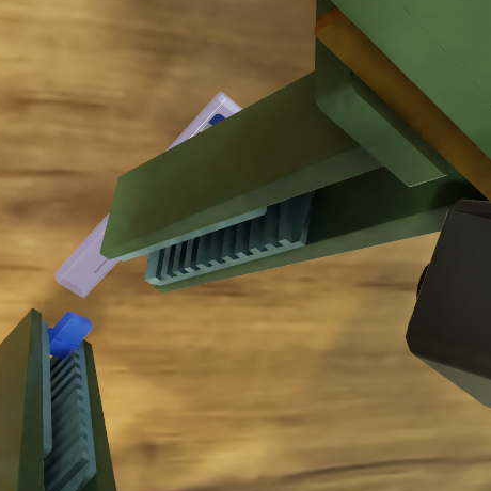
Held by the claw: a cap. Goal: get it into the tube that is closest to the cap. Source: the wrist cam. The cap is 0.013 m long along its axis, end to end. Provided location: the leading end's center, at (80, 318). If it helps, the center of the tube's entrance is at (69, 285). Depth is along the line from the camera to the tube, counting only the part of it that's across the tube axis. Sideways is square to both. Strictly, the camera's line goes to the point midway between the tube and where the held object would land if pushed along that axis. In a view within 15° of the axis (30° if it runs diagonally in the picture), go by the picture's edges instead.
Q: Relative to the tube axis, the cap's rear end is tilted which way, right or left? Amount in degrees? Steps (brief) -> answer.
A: Leading end at (80, 318)
10 mm back along its center line: (59, 344)
If it were straight, that would be at (58, 342)
The difference has a component of 1.8 px right
At about 3.58 px/mm, that's 1.8 / 3.58 = 0.5 mm
Its rear end leans asin(0.5 / 10) = 3° that way, so its leading end points left
=> Right, 3°

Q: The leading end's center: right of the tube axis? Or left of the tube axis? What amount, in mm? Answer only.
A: Right, 8.8 mm

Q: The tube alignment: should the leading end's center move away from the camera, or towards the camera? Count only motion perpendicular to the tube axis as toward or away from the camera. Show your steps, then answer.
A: Leading end at (80, 318), tube at (69, 285)
Gap along the axis ≈ 3.3 mm
Pushed straight in, it lands at (88, 310)
Its miss has a component of 4.3 px towards the camera
Scale that way ≈ 1.47 px/mm
Offset = 4.3 / 1.47 = 2.9 mm
=> Away

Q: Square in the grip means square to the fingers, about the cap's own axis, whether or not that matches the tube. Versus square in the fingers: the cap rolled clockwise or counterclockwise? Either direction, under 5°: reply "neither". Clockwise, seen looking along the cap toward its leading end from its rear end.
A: Clockwise

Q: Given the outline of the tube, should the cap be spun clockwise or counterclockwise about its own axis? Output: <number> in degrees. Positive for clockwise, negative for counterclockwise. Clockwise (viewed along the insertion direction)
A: -13

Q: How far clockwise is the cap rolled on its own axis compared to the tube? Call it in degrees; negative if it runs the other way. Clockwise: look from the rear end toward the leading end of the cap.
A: 13

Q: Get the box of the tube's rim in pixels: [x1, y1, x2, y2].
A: [55, 274, 82, 296]

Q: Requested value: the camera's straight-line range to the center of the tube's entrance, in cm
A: 19.4 cm

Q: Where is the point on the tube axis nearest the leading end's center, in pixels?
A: (62, 293)

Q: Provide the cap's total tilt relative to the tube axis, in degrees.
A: 6°
